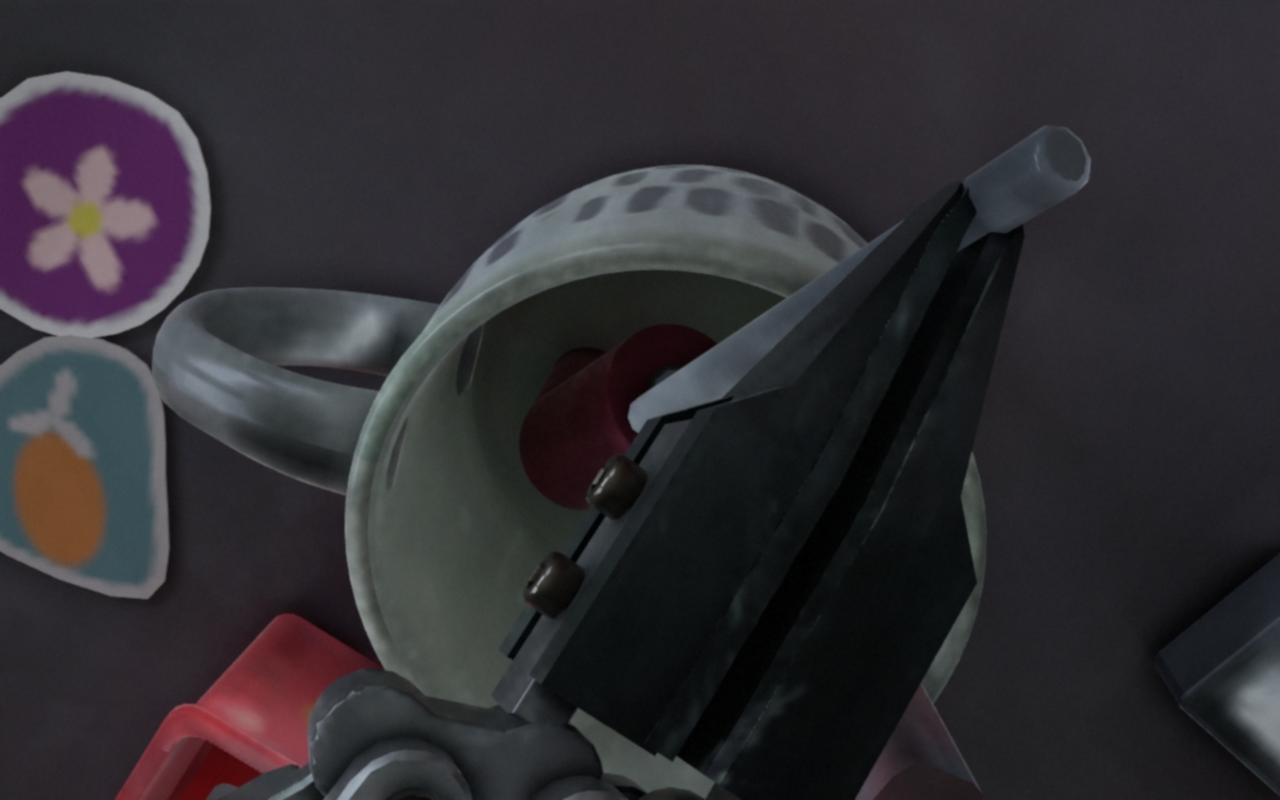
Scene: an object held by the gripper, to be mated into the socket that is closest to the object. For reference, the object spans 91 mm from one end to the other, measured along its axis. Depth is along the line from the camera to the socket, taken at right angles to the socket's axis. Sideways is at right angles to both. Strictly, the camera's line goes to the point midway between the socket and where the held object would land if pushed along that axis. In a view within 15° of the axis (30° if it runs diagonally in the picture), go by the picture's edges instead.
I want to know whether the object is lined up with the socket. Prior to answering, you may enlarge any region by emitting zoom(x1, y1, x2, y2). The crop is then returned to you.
zoom(560, 300, 750, 490)
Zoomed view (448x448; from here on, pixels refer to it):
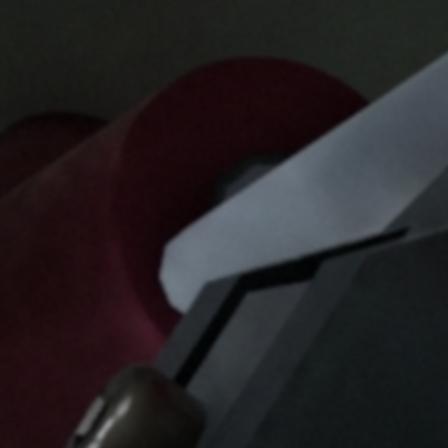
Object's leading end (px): (201, 278)
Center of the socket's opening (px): (279, 226)
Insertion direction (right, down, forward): [-0.40, 0.22, 0.89]
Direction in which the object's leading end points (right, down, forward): [-0.40, 0.26, 0.88]
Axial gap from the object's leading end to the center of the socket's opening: 1.2 mm
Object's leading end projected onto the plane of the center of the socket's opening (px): (194, 281)
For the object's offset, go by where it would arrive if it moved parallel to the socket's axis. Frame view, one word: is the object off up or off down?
down
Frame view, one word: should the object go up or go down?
up
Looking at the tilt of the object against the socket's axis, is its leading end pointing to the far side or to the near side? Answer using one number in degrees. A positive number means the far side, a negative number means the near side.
-1
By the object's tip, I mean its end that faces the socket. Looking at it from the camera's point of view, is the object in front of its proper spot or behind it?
front
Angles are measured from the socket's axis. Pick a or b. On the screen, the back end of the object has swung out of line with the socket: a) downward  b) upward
b
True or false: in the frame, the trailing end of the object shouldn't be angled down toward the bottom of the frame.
False
